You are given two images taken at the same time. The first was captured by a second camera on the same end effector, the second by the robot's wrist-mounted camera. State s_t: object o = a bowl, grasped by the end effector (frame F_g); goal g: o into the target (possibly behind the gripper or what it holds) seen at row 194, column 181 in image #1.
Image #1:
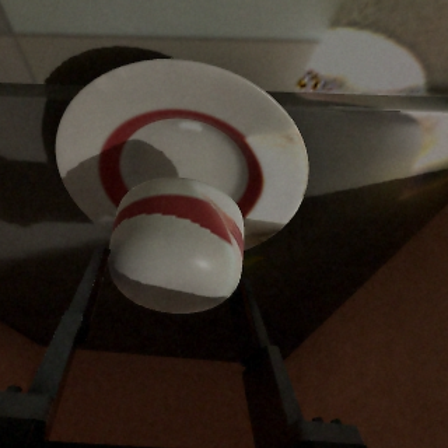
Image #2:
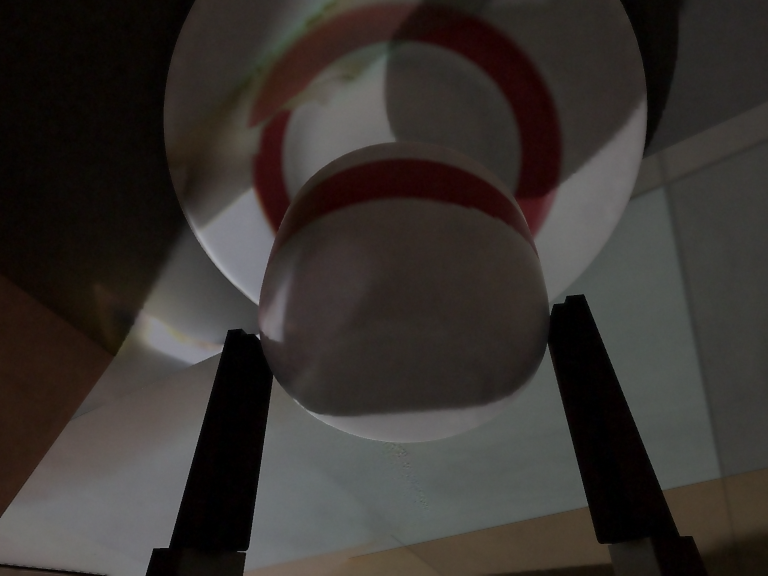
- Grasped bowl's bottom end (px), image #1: (180, 224)
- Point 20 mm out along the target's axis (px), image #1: (178, 215)
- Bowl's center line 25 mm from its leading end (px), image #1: (176, 258)
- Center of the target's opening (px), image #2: (401, 193)
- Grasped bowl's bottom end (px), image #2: (402, 260)
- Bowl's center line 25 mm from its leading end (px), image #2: (401, 312)
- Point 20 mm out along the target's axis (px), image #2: (401, 219)
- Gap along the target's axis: 33 mm
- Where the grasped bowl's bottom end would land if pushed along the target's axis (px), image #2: (401, 212)
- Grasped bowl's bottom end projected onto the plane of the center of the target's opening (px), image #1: (186, 187)

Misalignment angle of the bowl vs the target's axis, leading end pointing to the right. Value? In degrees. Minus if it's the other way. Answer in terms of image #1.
-1

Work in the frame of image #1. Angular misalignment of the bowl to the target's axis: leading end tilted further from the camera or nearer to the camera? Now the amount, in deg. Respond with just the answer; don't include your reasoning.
0 degrees

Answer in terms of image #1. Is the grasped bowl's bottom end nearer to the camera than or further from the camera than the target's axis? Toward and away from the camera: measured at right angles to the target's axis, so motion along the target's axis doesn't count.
Nearer

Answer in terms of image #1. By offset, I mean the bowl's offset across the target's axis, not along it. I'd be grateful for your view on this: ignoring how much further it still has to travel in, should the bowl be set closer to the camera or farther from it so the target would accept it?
farther
